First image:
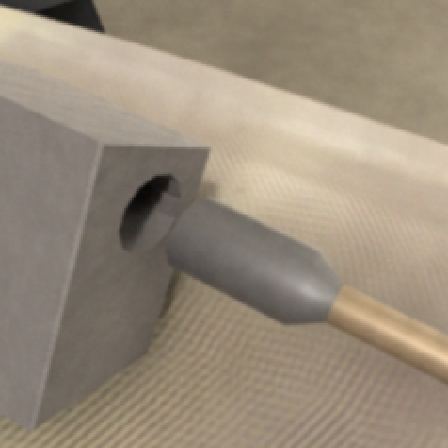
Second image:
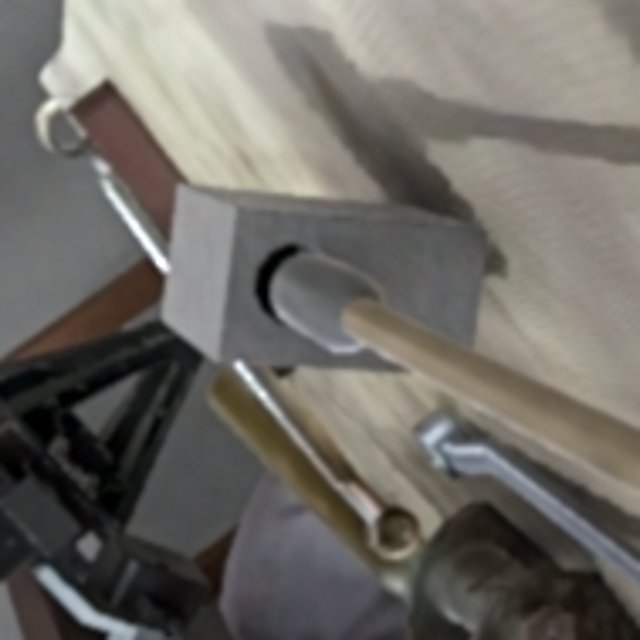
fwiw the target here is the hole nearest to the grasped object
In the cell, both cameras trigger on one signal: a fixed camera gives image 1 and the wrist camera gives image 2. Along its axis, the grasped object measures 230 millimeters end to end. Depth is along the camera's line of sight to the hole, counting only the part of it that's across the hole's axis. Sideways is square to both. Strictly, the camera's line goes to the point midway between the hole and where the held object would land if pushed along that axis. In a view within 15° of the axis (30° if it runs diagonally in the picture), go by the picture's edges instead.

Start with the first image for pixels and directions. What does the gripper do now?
It's lined up and straight, so guide it straight in.
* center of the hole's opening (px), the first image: [152, 214]
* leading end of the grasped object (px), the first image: [193, 232]
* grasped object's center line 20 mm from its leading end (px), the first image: [292, 282]
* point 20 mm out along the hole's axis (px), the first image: [250, 261]
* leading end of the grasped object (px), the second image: [308, 290]
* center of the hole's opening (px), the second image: [295, 284]
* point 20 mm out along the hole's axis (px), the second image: [329, 302]
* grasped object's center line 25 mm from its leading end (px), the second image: [355, 315]
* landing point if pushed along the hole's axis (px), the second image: [294, 283]
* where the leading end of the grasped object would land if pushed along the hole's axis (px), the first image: [153, 213]
